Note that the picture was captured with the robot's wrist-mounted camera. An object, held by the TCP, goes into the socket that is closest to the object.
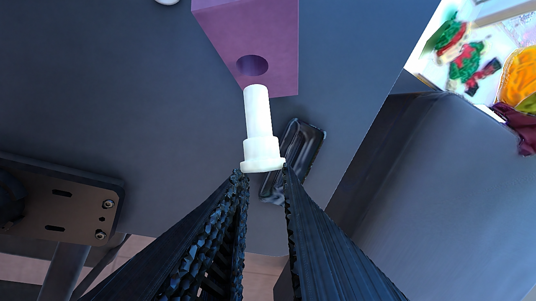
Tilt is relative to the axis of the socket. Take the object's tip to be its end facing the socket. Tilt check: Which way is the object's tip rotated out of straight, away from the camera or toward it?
The tip is rotated 1.7° toward the camera.
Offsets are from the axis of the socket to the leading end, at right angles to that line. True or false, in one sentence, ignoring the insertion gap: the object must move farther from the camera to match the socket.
True, it must move farther from the camera.
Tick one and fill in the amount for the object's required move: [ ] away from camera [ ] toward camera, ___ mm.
Away from camera, 2.2 mm
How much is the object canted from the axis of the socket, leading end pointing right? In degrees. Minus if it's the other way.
-4.5
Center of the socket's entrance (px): (252, 66)
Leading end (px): (255, 89)
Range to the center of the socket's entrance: 12.0 cm
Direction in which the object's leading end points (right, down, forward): [-0.11, -0.99, 0.12]
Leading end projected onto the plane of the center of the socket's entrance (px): (254, 64)
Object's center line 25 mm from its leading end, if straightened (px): (256, 128)
